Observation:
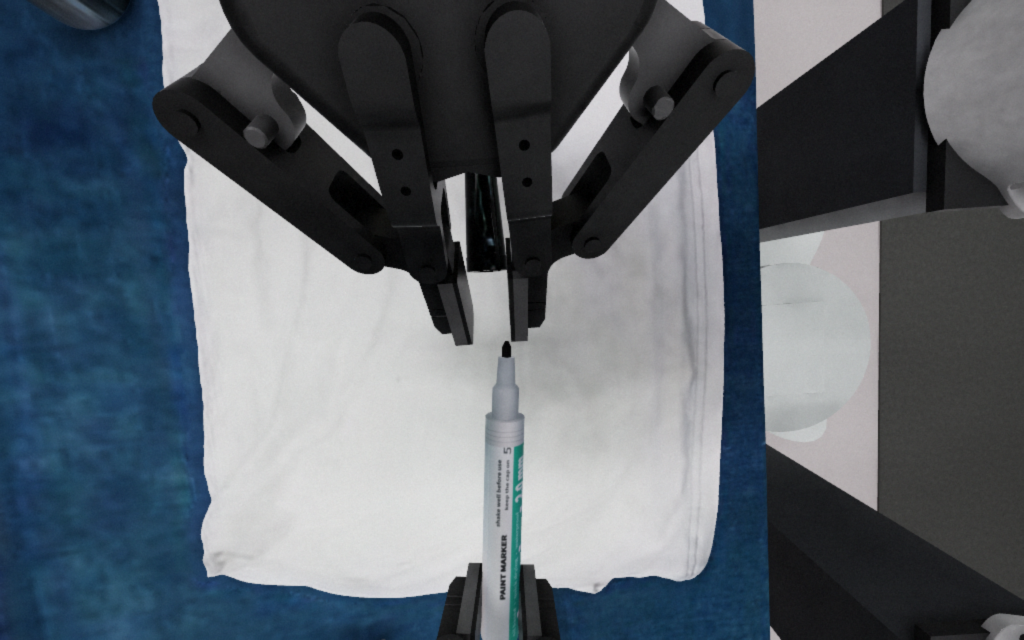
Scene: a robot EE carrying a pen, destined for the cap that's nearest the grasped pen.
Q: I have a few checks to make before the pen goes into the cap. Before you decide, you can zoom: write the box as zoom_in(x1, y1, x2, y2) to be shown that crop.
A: zoom_in(390, 210, 610, 430)
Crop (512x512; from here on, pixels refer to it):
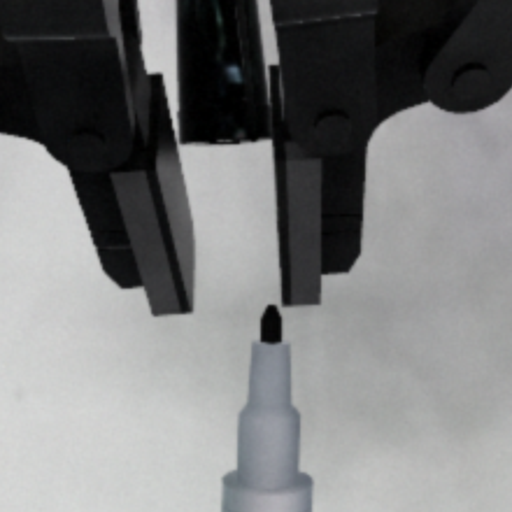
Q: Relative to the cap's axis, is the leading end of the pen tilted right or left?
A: right
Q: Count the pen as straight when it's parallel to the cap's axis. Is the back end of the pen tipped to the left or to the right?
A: left
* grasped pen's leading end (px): [271, 304]
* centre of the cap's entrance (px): [226, 142]
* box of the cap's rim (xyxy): [193, 139, 259, 145]
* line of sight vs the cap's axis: 87 deg
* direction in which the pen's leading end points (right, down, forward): [0.02, -1.00, -0.06]
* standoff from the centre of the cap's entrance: 29 mm
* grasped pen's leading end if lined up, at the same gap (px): [238, 307]
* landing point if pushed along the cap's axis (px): [260, 140]
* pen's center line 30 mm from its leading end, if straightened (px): [283, 469]
